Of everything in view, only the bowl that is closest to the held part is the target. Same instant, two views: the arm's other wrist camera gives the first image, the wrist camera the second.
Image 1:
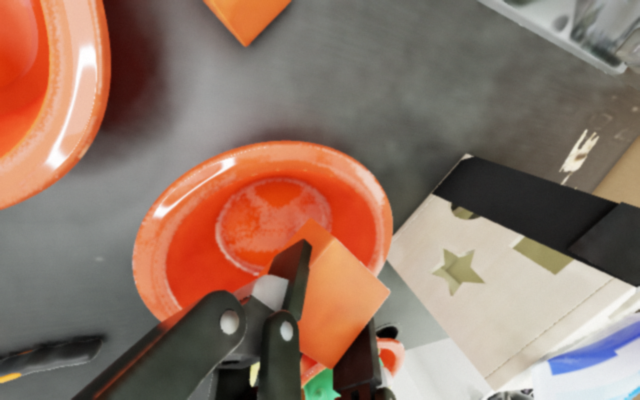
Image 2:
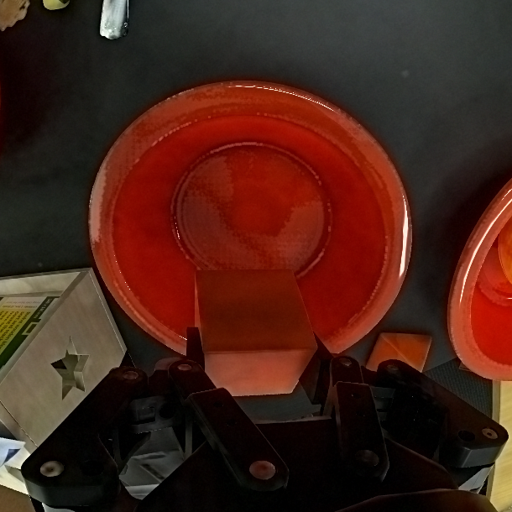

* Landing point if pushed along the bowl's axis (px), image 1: [304, 252]
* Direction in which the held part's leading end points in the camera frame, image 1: [-0.36, -0.12, 0.93]
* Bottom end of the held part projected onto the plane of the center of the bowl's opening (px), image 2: [242, 284]
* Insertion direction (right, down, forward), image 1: [-0.31, -0.46, 0.83]
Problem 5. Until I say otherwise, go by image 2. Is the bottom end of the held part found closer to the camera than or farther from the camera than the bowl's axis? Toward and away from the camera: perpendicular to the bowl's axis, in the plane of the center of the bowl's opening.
Farther
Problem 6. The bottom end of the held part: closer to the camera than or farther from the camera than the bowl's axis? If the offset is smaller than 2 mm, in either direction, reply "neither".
Farther
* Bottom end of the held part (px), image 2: [239, 298]
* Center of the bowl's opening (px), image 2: [242, 259]
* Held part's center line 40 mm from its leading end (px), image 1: [335, 299]
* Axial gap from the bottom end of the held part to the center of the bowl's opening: 13.2 mm
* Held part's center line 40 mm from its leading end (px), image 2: [247, 368]
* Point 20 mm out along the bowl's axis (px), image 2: [238, 280]
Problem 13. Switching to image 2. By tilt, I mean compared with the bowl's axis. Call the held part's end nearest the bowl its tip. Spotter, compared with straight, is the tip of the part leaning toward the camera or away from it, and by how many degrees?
Toward the camera, 14.9°
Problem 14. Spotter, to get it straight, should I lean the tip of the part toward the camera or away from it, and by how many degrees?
Away from the camera, 14.9°
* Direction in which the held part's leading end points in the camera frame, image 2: [0.01, -0.78, 0.63]
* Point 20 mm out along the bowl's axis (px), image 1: [295, 289]
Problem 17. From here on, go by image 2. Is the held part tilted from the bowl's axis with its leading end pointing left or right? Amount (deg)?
Left, 13.9°
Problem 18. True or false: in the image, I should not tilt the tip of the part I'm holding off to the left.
True
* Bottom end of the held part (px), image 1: [309, 265]
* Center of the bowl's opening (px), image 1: [289, 267]
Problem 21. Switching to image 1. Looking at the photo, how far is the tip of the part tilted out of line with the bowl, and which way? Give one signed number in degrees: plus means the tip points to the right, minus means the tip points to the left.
-7.5°
